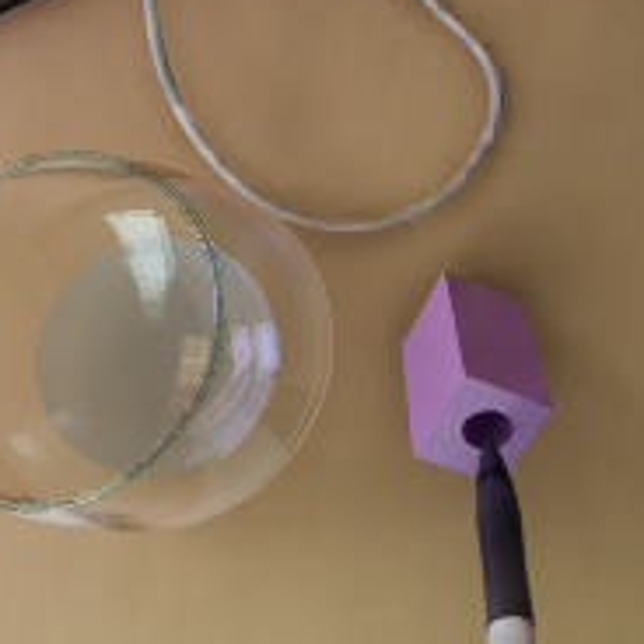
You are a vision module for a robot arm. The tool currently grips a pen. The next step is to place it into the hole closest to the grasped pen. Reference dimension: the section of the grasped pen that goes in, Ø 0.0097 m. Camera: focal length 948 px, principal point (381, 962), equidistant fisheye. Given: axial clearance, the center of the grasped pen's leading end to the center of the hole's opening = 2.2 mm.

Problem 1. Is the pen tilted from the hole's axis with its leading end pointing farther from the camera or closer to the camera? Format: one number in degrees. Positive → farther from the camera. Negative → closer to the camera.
-11
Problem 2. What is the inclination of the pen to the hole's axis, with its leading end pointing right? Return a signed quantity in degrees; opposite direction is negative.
2
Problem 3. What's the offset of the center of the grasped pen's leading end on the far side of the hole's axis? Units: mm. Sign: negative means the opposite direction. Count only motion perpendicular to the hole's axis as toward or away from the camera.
0.3
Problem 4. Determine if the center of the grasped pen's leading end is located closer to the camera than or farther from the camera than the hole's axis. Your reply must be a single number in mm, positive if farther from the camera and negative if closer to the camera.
0.3
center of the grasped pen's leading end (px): (488, 437)
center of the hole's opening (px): (487, 430)
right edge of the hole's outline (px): (513, 426)
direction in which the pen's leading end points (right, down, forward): [-0.04, -0.98, 0.17]
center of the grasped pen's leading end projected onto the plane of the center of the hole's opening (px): (486, 431)
